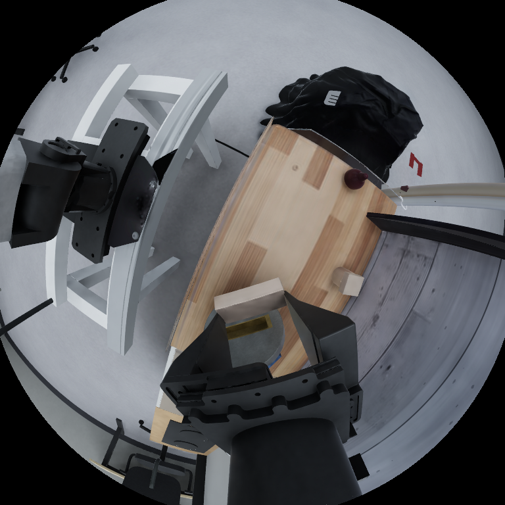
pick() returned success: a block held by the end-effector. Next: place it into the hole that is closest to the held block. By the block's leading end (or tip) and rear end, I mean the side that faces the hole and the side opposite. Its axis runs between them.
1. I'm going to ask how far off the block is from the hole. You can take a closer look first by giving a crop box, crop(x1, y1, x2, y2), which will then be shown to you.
crop(190, 210, 350, 370)
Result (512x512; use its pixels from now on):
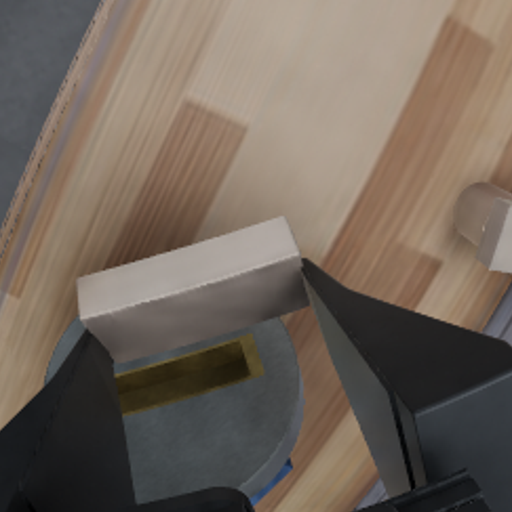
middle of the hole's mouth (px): (163, 382)
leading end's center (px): (208, 319)
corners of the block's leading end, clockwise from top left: (111, 326), (297, 270), (311, 307), (116, 365)
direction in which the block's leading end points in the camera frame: [0.23, 0.71, 0.67]
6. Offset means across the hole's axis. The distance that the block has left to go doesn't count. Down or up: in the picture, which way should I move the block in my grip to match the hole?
down
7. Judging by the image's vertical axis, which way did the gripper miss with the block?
Up
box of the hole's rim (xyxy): [82, 339, 251, 422]
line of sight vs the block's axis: 31 degrees
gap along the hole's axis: 37.4 mm
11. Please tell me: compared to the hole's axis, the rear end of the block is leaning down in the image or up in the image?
up
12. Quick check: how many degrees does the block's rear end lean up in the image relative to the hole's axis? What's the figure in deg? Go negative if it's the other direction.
3
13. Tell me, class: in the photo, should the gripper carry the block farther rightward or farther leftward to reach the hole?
It should carry it farther leftward.
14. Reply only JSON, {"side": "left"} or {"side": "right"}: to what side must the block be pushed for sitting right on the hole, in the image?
{"side": "left"}
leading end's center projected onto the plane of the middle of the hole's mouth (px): (230, 362)
